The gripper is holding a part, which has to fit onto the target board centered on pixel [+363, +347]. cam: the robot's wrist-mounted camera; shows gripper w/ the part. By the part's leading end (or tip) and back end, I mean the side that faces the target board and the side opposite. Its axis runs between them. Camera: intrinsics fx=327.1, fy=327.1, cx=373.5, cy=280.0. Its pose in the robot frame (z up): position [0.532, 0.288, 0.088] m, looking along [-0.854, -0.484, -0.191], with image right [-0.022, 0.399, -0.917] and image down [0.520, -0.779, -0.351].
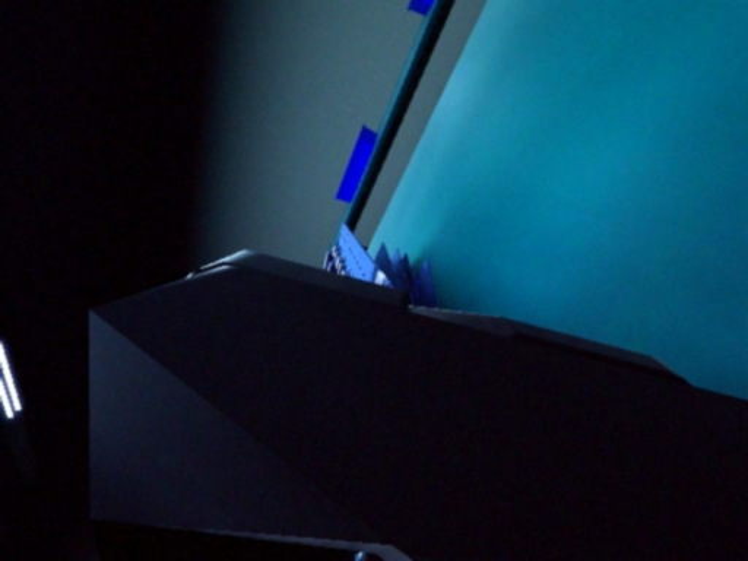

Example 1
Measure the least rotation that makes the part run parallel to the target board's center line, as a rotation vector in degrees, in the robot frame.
[-7, -8, 0]
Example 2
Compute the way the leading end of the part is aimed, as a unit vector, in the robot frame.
[-0.13, 0.12, -0.98]
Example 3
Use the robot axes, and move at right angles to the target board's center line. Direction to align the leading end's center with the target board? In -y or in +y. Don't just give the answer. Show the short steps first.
Move down in the image ≈ 10.6 mm, along [0.64, -0.77, 0.00]
Move away from the camera ≈ 5.7 mm, along [-0.77, -0.64, 0.00]
y: 10.6 × -0.77 + 5.7 × -0.64 = -11.8 mm
So: -y
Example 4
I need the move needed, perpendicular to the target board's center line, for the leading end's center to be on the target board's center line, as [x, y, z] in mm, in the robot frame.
[2.4, -11.8, 0.0]
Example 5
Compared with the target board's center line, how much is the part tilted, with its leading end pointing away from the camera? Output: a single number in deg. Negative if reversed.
1
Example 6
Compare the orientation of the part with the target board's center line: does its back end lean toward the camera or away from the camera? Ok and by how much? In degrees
toward, 1°
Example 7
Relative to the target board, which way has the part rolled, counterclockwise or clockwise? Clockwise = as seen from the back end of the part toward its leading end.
counterclockwise
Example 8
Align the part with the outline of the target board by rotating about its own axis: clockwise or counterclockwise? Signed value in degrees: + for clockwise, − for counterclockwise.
5
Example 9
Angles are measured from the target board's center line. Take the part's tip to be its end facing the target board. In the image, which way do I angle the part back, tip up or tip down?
Tip down
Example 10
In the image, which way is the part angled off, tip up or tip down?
Tip up
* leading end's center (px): (341, 322)
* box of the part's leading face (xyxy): [320, 222, 401, 539]
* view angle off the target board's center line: 77°
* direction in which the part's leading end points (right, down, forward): [0.95, 0.18, 0.24]
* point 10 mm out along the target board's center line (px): (348, 343)
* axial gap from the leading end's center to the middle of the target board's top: 19.9 mm
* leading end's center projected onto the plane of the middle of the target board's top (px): (370, 332)
